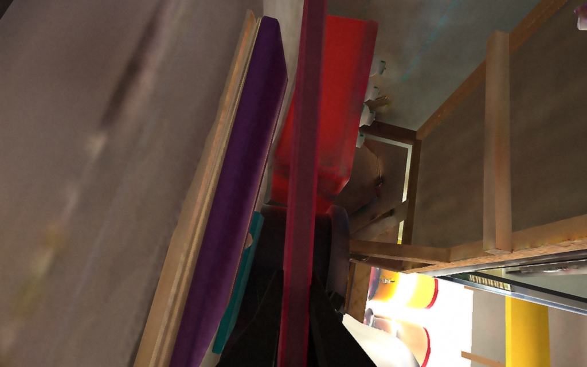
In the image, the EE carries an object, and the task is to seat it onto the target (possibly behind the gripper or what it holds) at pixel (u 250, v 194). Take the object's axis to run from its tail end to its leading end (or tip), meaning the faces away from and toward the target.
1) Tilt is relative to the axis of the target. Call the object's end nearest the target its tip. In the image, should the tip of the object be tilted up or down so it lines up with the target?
up
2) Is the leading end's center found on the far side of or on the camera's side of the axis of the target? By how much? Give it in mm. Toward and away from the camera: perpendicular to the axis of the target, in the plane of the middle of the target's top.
Unclear from this view: somewhere between 44 mm to the camera's side and 18 mm to the camera's side. I'd look again from closer, or from another side.
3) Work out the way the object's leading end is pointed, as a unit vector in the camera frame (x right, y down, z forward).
[-1.00, -0.07, -0.02]
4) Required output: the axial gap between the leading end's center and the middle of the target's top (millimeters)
28 mm
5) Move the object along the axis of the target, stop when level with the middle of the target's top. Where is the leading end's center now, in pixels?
(244, 194)
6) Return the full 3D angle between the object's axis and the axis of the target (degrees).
10°
